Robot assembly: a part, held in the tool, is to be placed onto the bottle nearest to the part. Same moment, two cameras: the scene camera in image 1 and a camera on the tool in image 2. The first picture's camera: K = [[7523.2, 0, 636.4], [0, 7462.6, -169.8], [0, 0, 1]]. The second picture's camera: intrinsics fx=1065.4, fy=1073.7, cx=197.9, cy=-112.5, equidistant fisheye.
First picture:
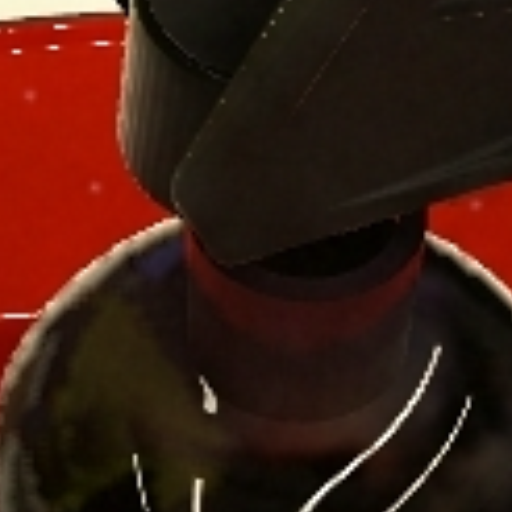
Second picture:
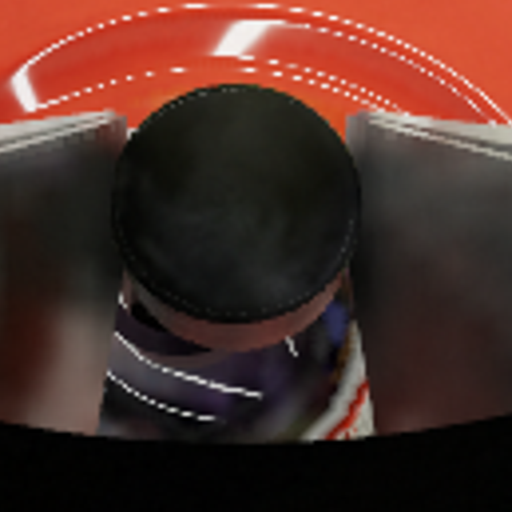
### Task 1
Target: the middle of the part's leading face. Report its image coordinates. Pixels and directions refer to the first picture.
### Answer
(263, 136)
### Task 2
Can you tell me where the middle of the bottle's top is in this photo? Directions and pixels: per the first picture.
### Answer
(307, 210)
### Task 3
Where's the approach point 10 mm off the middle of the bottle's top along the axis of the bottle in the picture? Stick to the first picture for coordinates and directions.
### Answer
(312, 136)
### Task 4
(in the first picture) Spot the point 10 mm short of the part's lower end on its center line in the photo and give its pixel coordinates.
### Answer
(269, 62)
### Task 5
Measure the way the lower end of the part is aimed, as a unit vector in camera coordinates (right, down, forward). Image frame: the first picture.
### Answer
[-0.09, 0.71, 0.70]
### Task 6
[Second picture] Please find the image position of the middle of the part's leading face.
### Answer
(236, 242)
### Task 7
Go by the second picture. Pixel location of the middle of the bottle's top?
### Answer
(178, 268)
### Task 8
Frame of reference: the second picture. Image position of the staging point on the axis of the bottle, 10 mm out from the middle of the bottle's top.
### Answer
(174, 248)
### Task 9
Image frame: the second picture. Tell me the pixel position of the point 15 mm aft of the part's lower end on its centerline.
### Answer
(236, 209)
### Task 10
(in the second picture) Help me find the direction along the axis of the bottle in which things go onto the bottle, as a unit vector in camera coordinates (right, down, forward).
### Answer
[0.03, 0.55, 0.83]
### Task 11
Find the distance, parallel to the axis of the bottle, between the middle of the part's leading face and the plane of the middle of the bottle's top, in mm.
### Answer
3 mm
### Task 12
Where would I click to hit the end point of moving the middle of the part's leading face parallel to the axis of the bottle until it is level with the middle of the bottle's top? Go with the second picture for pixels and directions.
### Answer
(236, 248)
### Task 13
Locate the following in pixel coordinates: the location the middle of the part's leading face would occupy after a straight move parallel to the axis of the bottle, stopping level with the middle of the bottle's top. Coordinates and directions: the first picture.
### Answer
(262, 159)
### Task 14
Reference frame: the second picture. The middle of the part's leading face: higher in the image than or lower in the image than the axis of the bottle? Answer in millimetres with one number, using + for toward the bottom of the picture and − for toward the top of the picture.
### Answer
-2
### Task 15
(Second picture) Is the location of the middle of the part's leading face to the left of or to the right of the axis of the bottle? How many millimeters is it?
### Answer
7 mm right
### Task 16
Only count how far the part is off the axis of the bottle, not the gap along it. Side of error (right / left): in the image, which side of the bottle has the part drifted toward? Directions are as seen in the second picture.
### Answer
Right
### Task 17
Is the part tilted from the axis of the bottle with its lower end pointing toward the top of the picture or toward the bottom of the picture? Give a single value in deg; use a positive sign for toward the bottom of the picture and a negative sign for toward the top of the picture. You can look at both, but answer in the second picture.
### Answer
-1
